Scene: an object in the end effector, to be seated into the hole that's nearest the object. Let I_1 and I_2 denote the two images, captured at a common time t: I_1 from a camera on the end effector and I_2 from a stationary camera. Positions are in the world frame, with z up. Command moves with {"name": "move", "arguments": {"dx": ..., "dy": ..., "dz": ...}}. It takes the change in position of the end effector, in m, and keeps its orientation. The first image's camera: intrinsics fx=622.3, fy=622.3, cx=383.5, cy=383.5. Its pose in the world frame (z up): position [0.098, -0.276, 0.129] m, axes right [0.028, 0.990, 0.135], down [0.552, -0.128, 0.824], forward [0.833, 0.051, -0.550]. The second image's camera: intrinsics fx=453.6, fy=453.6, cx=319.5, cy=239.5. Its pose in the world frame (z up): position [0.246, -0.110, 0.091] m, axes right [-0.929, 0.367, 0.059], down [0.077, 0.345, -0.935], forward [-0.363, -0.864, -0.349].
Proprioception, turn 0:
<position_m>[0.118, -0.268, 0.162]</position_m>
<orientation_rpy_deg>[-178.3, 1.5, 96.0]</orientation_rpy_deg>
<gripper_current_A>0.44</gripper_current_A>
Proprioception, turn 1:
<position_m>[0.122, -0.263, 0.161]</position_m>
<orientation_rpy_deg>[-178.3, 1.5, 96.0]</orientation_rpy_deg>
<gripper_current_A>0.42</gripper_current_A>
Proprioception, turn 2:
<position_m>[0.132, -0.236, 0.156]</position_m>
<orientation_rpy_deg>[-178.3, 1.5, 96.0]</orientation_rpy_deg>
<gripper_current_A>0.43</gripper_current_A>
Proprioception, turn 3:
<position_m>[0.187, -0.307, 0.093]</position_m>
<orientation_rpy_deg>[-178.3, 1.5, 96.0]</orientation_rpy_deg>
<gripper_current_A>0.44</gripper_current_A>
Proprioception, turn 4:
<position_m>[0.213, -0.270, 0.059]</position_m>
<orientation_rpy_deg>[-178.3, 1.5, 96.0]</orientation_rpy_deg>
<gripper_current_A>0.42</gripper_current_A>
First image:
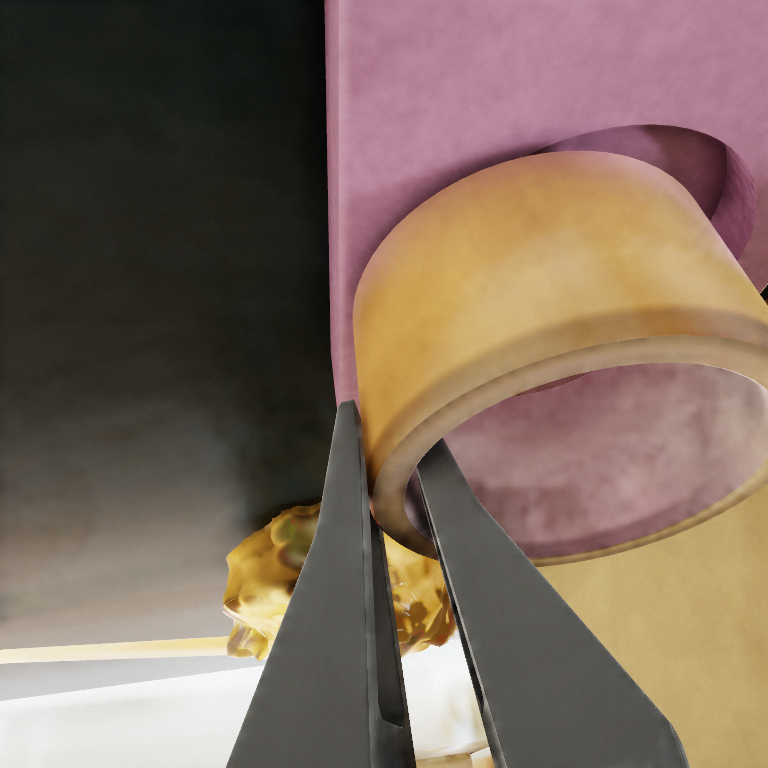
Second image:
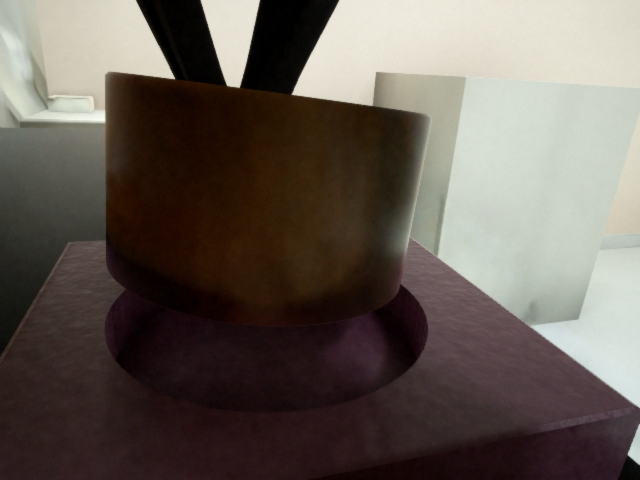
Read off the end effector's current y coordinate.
-0.270
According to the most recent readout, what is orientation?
[-178.3, 1.5, 96.0]
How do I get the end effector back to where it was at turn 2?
{"name": "move", "arguments": {"dx": -0.081, "dy": 0.034, "dz": 0.097}}
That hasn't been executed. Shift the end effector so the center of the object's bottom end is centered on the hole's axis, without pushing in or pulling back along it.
{"name": "move", "arguments": {"dx": 0.000, "dy": 0.014, "dz": 0.000}}
